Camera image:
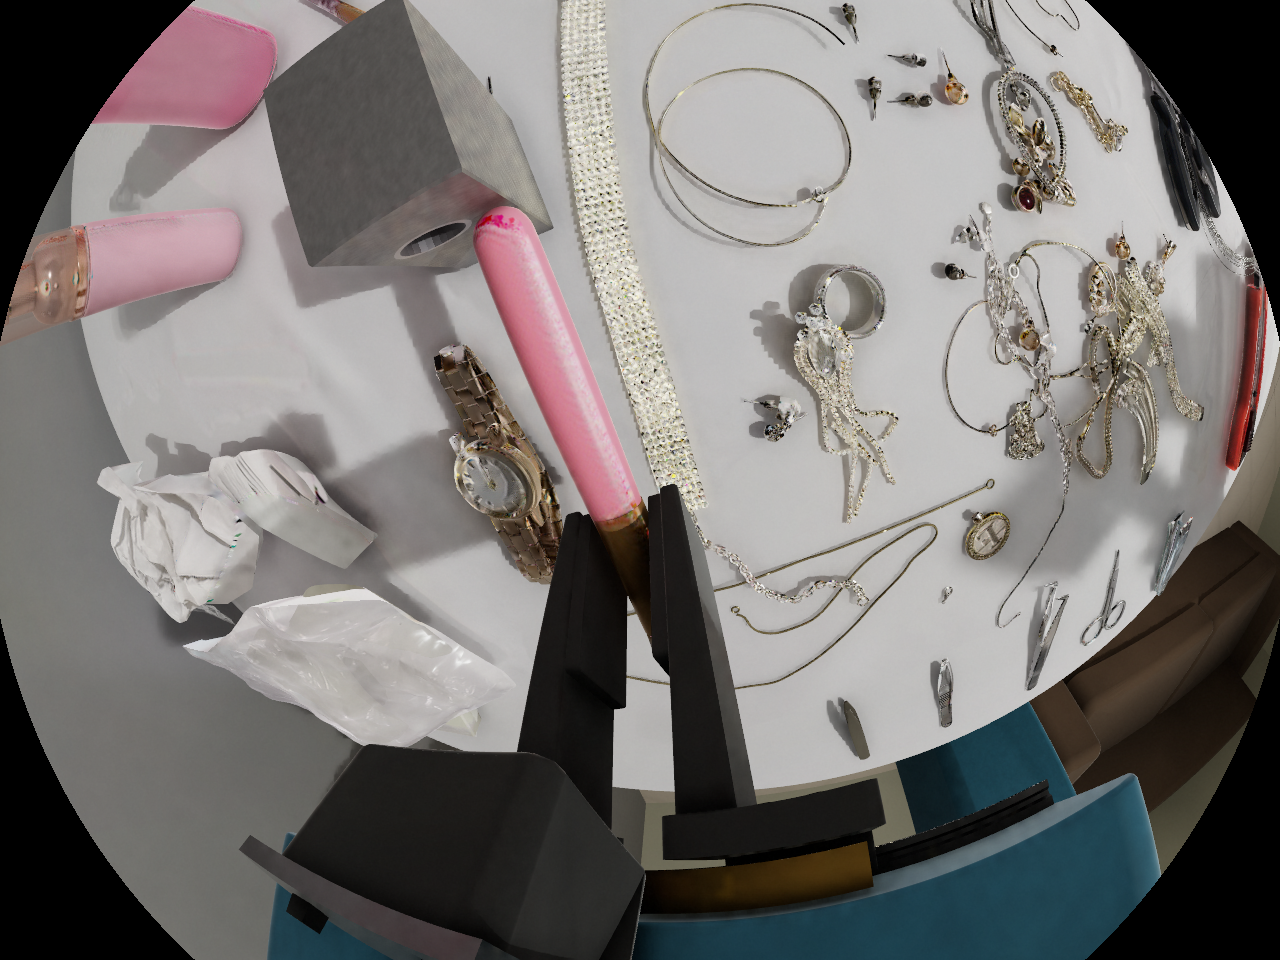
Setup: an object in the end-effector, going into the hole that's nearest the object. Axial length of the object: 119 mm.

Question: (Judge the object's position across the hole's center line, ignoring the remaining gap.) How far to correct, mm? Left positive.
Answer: 14 mm

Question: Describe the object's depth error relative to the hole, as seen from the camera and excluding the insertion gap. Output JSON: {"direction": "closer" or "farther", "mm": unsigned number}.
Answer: {"direction": "closer", "mm": 7}

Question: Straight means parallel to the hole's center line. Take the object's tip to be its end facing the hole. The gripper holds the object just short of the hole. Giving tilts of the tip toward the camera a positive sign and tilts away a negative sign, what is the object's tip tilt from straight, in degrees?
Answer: -2°
